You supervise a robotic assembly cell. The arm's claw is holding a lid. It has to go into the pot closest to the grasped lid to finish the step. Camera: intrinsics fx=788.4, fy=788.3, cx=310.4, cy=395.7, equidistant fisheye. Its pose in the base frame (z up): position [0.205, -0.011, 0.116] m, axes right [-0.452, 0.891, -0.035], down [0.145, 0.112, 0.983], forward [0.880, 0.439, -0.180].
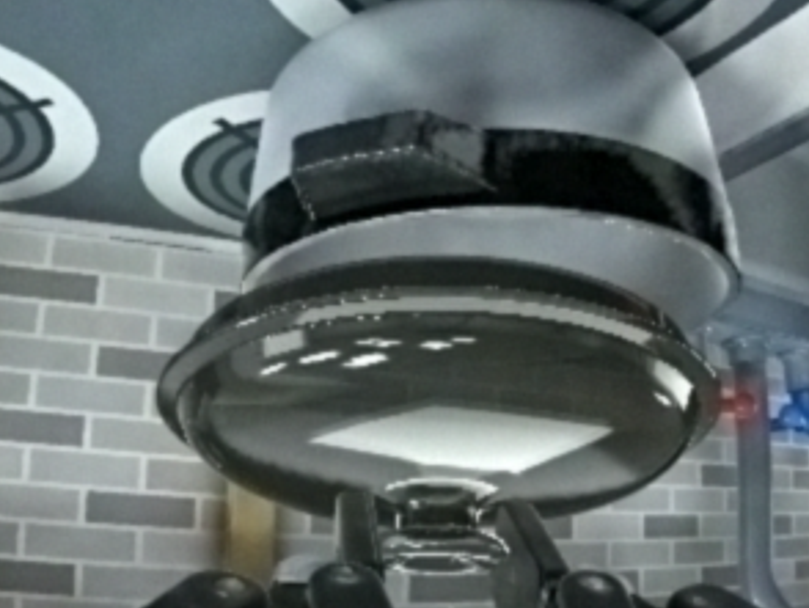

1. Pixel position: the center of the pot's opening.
(490, 310)
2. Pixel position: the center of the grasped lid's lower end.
(438, 390)
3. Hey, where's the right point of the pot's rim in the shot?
(717, 311)
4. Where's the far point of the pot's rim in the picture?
(485, 363)
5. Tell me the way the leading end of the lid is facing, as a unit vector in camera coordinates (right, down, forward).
[0.06, -0.92, 0.38]
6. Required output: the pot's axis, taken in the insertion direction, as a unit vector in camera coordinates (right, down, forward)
[0.04, -0.98, 0.18]
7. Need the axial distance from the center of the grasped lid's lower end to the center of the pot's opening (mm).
23.4 mm
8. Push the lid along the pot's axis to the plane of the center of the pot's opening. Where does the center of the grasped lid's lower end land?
(438, 290)
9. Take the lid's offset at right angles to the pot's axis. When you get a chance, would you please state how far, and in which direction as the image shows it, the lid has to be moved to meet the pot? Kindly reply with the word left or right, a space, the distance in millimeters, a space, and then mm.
right 12.4 mm
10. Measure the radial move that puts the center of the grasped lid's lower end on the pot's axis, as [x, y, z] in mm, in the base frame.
[5.4, 19.9, 0.0]
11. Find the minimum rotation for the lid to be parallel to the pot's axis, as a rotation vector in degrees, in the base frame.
[-7, 10, 0]
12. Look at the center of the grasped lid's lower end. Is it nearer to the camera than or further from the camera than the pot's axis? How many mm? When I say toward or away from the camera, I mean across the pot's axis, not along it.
Unclear from this view: probably between 18.0 mm nearer and 8.0 mm nearer. I'd look again from closer, or from another side.
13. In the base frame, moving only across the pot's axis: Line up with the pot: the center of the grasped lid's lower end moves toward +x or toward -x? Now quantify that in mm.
+x, 5.4 mm
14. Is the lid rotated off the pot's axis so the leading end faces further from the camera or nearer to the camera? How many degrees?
Further, 12.0°
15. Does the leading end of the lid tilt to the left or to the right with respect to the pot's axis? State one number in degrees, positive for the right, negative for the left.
-0.6
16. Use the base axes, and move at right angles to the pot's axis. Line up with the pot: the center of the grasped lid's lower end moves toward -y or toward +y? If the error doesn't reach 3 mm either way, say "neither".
+y
